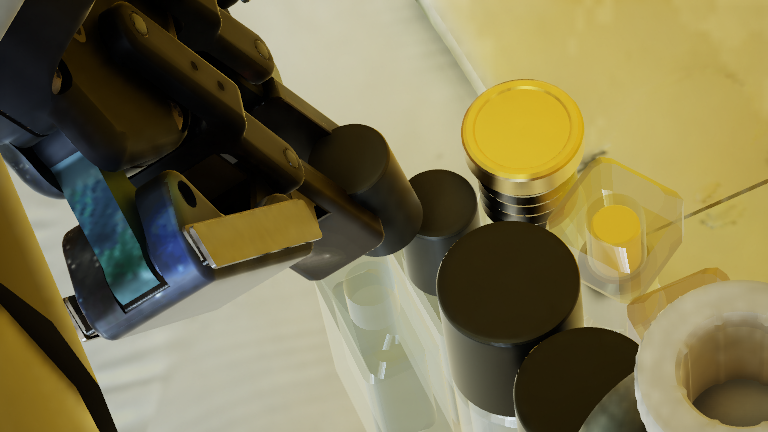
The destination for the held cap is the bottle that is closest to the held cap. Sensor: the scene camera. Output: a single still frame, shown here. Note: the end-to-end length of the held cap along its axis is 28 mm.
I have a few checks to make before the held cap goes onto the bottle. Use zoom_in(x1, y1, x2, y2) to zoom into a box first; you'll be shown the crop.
zoom_in(240, 100, 500, 360)
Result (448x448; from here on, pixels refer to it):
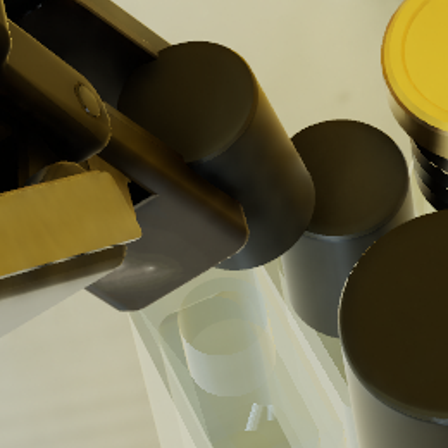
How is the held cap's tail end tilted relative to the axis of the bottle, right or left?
left
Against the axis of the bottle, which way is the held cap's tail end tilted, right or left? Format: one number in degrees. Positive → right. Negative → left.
-11
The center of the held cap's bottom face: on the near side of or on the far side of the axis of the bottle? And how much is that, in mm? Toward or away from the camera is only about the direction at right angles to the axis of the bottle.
3.8 mm to the far side
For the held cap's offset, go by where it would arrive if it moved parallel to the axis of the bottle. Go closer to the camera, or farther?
Closer.
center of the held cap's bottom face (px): [246, 207]
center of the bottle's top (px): [222, 316]
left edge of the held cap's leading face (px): [178, 229]
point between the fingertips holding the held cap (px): [169, 194]
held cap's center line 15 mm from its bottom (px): [212, 150]
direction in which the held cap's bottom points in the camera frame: [0.29, 0.50, 0.82]
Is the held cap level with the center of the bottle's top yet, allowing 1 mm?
no
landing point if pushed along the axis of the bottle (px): [261, 284]
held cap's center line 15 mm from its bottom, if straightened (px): [234, 148]
